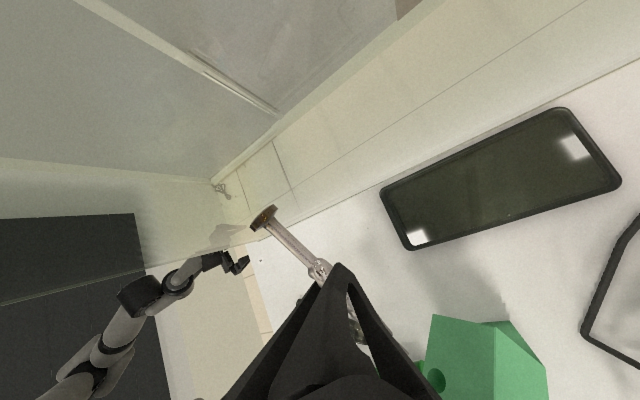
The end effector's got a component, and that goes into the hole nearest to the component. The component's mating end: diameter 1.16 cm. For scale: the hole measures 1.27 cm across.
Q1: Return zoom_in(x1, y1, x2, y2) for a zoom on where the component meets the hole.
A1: zoom_in(370, 300, 470, 400)
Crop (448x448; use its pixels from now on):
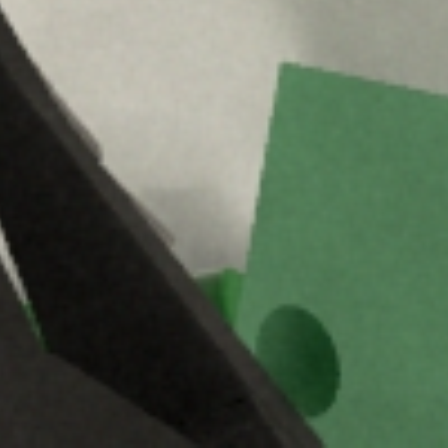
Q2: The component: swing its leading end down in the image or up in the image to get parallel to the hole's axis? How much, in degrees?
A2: 7° up
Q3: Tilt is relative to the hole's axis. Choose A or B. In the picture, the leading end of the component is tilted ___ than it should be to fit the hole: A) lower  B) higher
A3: A
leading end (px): [168, 240]
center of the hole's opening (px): [296, 359]
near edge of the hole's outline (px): [338, 390]
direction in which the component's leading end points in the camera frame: [0.71, 0.70, 0.08]
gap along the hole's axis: 29.0 mm
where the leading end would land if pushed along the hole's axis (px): [306, 338]
